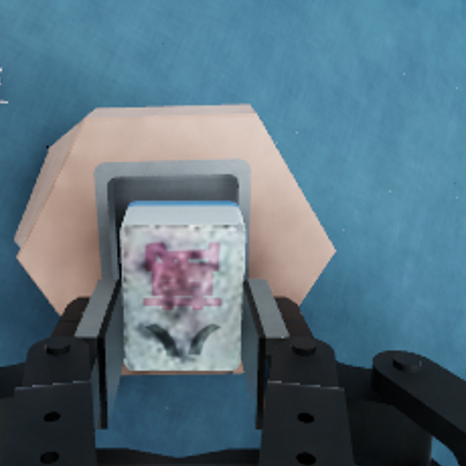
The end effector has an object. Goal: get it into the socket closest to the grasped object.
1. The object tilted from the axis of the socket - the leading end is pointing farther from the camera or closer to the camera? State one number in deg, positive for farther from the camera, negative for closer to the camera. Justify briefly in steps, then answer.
If it were straight, the object would be seen about 24° from end-on
It's seen about 23° from end-on
Its rear end leans 24 - 23 = 1° closer to the camera, so its leading end points farther from the camera
Answer: 1
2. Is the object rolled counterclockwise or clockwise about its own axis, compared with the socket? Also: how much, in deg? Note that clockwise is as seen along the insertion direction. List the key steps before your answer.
Across its leading end, its midline runs from (129, 269) to (237, 269)
Matched to the socket, that would run from (129, 270) to (237, 268)
So it's rolled about 2° clockwise
Answer: clockwise, 2°
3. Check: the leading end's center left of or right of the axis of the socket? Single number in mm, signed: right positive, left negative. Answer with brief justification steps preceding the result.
Leading end at (183, 269), socket at (174, 255)
Gap along the axis ≈ 0.3 mm
Pushed straight in, it lands at (183, 269)
Its miss has a component of 8.9 px right
Scale that way ≈ 3.33 px/mm
Offset = 8.9 / 3.33 = 2.7 mm
Answer: 2.7
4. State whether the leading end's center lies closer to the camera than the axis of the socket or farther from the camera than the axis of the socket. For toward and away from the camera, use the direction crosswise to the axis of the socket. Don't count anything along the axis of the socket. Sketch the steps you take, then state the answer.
Leading end at (183, 269), socket at (174, 255)
Gap along the axis ≈ 0.3 mm
Pushed straight in, it lands at (183, 269)
Its miss has a component of 13.7 px farther from the camera
Scale that way ≈ 3.08 px/mm
Offset = 13.7 / 3.08 = 4.4 mm
Answer: farther
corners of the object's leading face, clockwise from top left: (127, 200), (239, 200), (234, 334), (131, 333)
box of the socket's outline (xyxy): [105, 173, 238, 329]
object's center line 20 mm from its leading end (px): (182, 299)
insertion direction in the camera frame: [0.02, -0.29, 0.96]
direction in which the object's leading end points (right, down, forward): [0.01, -0.28, 0.96]
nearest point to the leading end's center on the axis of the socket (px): (174, 255)
